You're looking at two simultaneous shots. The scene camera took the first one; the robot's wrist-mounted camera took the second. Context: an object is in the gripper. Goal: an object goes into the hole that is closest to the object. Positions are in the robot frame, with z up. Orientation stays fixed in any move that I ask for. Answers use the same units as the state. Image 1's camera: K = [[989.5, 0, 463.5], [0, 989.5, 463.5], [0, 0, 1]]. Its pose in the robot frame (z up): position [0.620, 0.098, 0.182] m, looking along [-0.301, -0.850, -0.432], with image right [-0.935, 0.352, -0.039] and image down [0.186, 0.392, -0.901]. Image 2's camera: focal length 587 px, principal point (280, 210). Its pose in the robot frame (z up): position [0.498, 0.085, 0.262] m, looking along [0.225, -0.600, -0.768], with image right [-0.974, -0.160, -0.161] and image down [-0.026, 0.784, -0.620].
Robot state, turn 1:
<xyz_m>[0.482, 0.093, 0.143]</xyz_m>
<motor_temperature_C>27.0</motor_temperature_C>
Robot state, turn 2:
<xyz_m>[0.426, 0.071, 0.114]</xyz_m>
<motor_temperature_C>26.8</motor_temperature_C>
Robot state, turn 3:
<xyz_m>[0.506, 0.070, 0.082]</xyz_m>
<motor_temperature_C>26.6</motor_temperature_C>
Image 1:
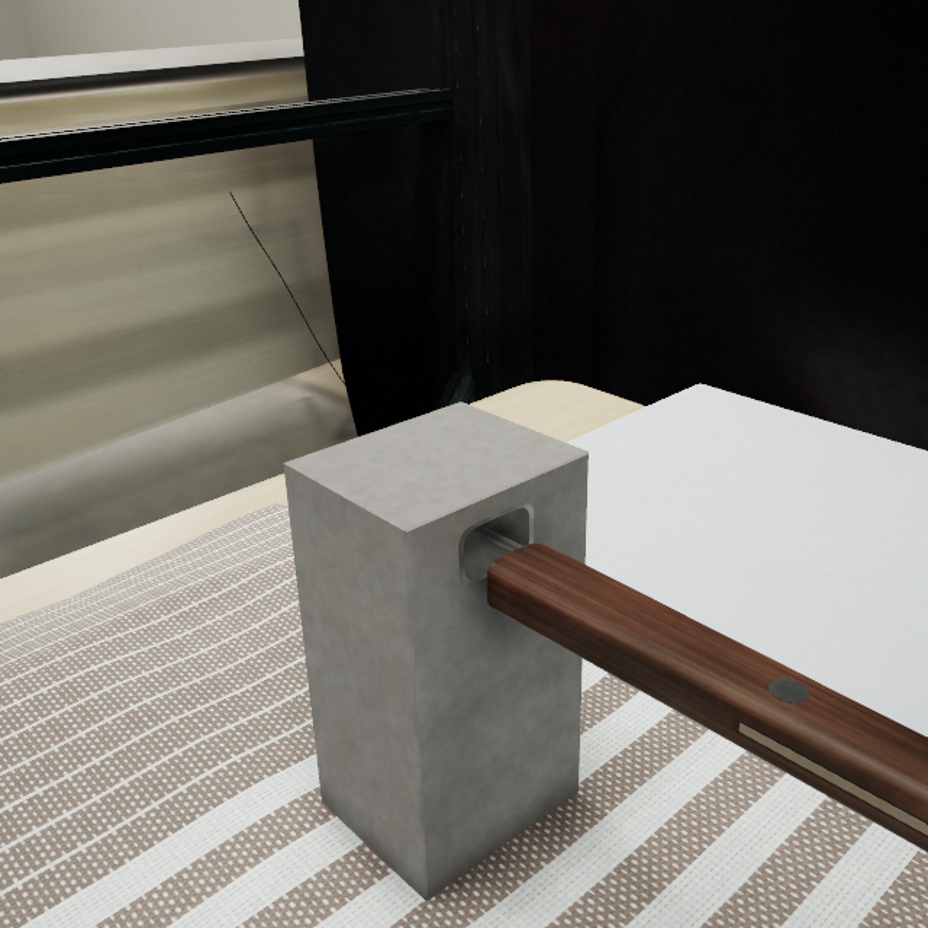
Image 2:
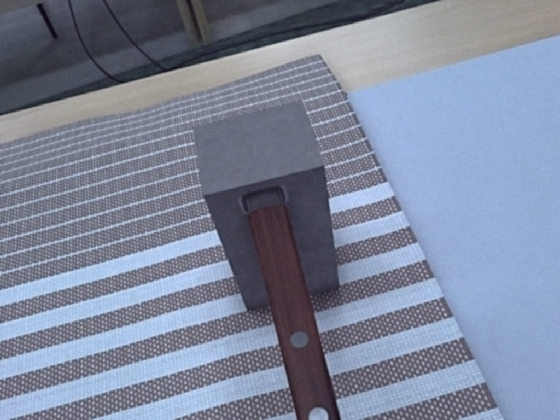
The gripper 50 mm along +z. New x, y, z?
[0.506, 0.070, 0.132]
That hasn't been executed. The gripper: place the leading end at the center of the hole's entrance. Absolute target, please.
[0.507, 0.067, 0.087]
